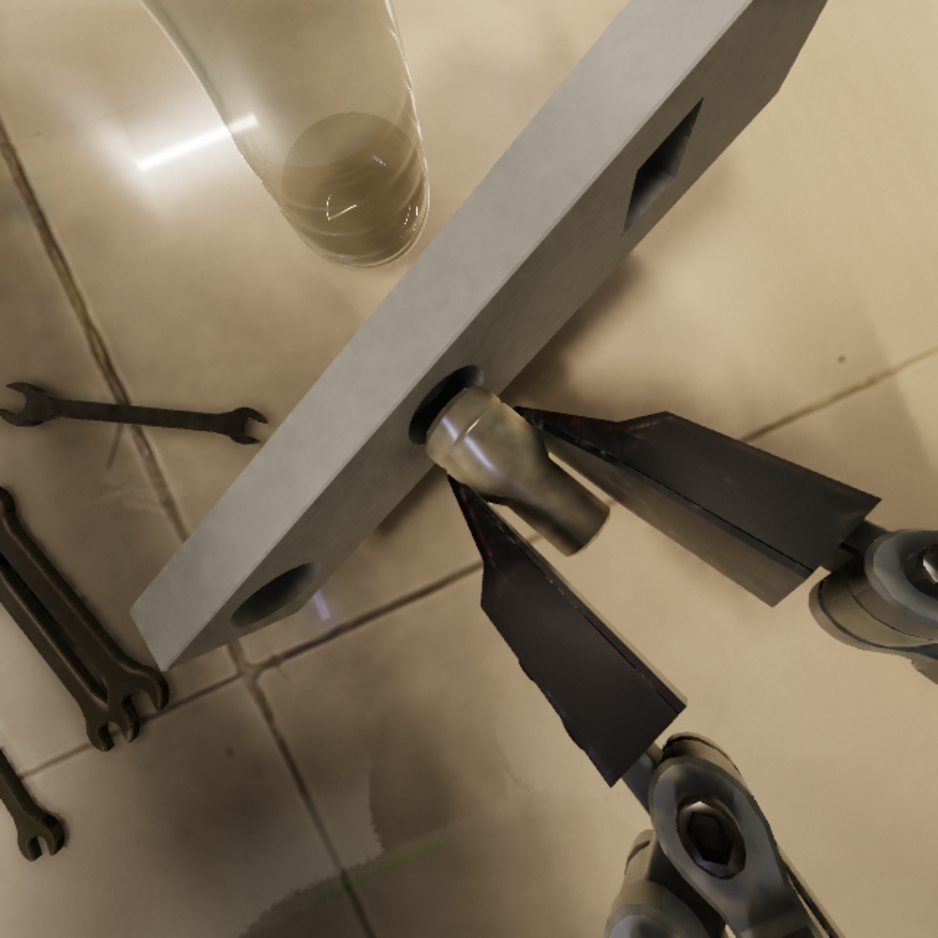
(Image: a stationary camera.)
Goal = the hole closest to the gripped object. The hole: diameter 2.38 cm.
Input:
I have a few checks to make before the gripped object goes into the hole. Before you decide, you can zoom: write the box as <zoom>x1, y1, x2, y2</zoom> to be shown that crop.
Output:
<zoom>280, 270, 630, 620</zoom>
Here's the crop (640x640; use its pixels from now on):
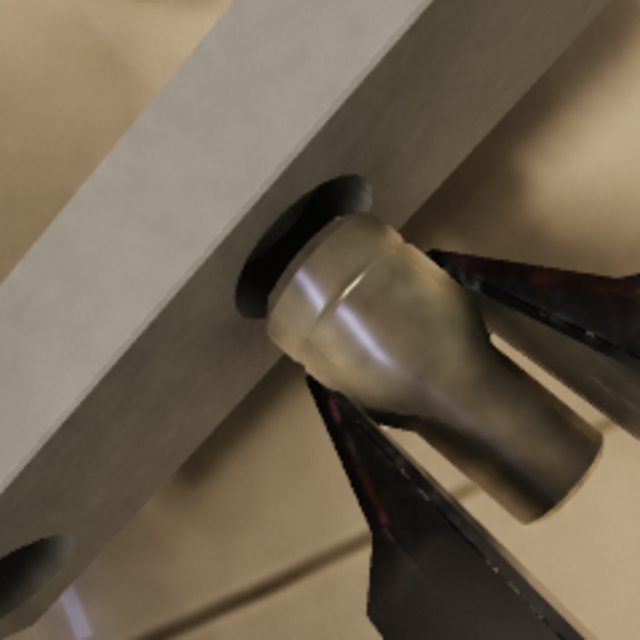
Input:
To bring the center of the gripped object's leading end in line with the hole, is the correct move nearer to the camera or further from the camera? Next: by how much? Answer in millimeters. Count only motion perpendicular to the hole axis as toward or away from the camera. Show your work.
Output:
Leading end at (311, 268), hole at (306, 251)
Gap along the axis ≈ 1.7 mm
Pushed straight in, it lands at (303, 260)
Its miss has a component of 3.6 px further from the camera
Scale that way ≈ 3.1 px/mm
Offset = 3.6 / 3.1 = 1.2 mm
Final answer: 1.2 mm nearer
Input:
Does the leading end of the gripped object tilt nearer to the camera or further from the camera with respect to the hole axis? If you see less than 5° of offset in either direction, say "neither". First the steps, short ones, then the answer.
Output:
If it were straight, the gripped object would be seen about 67° from end-on
It's seen about 74° from end-on
Its rear end leans 74 - 67 = 7° further from the camera, so its leading end points nearer to the camera
Final answer: nearer
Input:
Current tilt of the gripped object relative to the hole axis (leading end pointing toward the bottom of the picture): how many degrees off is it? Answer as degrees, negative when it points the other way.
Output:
4
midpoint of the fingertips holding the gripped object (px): (370, 319)
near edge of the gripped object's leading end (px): (293, 251)
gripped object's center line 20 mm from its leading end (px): (427, 366)
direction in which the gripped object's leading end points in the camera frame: [-0.75, -0.65, 0.14]
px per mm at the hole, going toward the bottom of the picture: 7.7
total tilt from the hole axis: 7°
